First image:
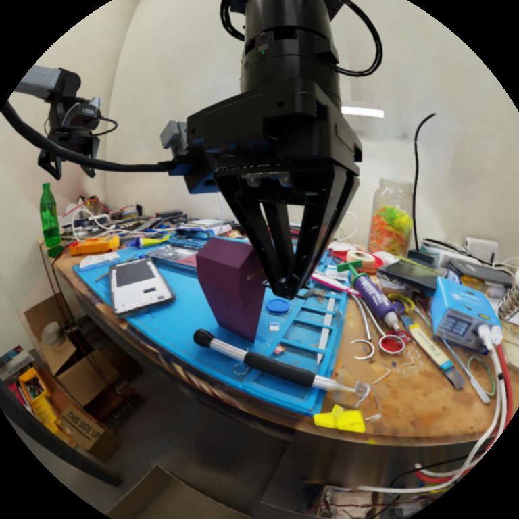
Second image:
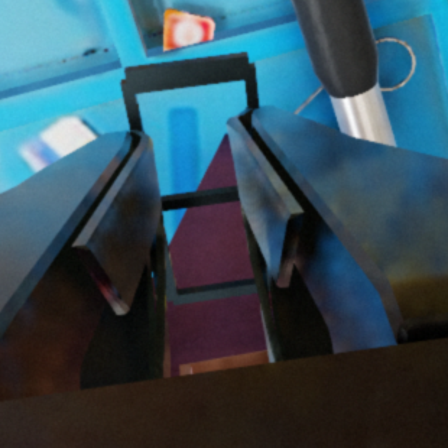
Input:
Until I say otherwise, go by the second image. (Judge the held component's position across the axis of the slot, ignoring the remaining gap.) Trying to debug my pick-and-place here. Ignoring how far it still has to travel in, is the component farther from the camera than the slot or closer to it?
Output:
Farther
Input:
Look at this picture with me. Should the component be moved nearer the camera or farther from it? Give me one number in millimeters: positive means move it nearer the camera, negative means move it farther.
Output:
+3.7 mm
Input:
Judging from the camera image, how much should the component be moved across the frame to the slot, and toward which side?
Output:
2.6 mm toward the right
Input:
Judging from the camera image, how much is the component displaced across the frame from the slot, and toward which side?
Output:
2.6 mm toward the left
